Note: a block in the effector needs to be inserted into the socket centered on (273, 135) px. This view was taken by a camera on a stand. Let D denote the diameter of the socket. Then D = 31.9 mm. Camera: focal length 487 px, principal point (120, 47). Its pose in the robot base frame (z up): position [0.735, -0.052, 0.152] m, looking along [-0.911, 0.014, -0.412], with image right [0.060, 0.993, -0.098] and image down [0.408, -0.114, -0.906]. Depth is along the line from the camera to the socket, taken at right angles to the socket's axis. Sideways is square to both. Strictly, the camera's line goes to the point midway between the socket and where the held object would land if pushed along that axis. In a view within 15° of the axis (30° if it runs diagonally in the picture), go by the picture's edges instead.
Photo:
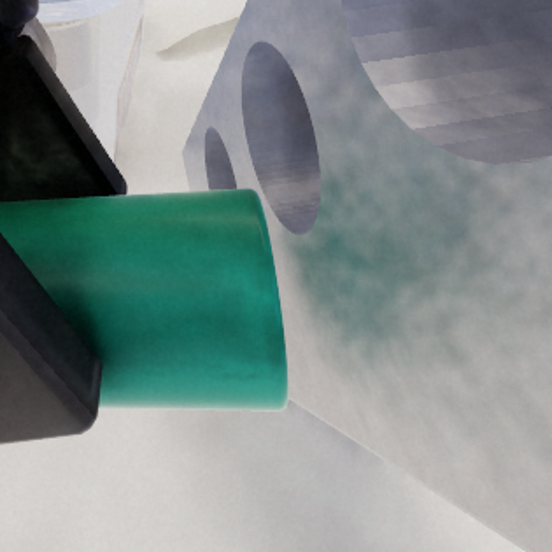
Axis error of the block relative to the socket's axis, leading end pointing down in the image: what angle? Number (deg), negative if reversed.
6

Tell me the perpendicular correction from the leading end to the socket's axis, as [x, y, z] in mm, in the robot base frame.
[-15.5, -0.9, 16.4]

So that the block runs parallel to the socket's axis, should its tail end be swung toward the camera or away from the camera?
Toward

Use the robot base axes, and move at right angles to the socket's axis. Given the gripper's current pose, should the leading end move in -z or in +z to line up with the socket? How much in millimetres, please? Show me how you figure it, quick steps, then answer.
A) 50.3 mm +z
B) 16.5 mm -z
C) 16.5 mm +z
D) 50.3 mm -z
Move down in the image ≈ -22.5 mm, along [0.71, 0.04, -0.71]
Move away from the camera ≈ -0.7 mm, along [-0.70, -0.04, -0.71]
z: -22.5 × -0.71 + -0.7 × -0.71 = 16.5 mm
Final answer: C

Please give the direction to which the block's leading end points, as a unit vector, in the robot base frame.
[0.16, 0.99, 0.06]

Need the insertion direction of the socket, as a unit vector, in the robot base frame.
[-0.06, 1.00, 0.00]
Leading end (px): (270, 289)
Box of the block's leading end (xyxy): [255, 187, 290, 410]
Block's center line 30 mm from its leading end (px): (77, 293)
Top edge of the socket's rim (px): (250, 46)
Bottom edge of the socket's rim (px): (300, 236)
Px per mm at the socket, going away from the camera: 2.2
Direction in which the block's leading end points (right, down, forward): [0.98, -0.10, -0.16]
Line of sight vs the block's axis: 85 degrees
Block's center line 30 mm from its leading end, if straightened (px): (72, 323)
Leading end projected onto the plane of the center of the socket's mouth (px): (311, 282)
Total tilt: 13 degrees
